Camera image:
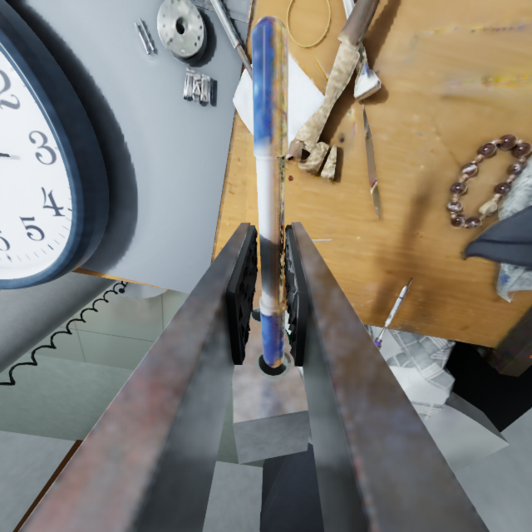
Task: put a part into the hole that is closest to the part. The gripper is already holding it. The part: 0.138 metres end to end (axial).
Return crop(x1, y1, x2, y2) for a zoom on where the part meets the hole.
crop(230, 300, 340, 410)
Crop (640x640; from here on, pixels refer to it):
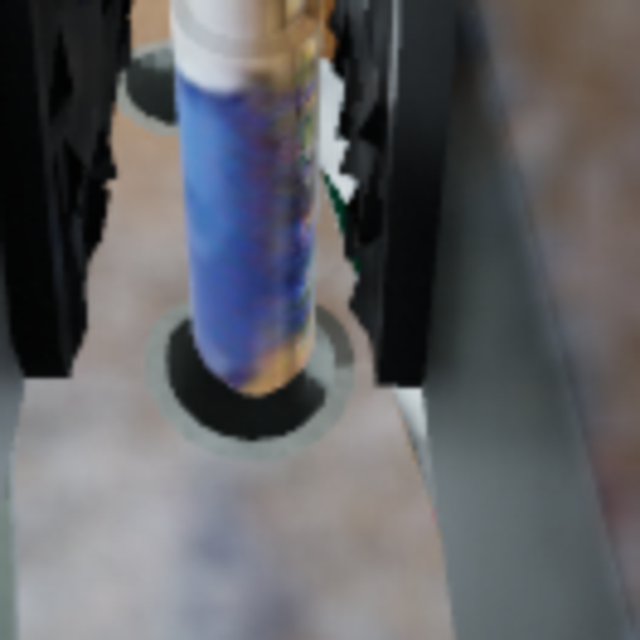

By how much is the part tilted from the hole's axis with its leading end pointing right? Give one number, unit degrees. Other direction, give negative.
0

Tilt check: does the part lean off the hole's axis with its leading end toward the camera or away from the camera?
Away

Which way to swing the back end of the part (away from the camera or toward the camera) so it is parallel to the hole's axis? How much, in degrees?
Away, 5°

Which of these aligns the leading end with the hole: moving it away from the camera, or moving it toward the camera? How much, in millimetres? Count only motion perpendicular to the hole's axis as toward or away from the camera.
Away, 3.5 mm

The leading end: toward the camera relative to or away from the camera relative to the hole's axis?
Toward

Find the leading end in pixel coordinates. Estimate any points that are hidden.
(253, 359)

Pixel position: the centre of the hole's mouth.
(248, 362)

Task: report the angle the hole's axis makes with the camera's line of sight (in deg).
40°

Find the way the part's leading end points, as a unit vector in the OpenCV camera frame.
[0.03, 0.85, 0.52]

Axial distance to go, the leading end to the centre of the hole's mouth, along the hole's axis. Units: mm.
4.6 mm

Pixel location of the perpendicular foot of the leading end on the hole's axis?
(248, 330)

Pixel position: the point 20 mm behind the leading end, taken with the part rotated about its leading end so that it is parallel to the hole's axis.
(252, 208)

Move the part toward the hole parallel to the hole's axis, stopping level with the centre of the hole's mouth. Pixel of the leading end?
(253, 391)

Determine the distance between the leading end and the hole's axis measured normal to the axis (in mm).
3.5 mm
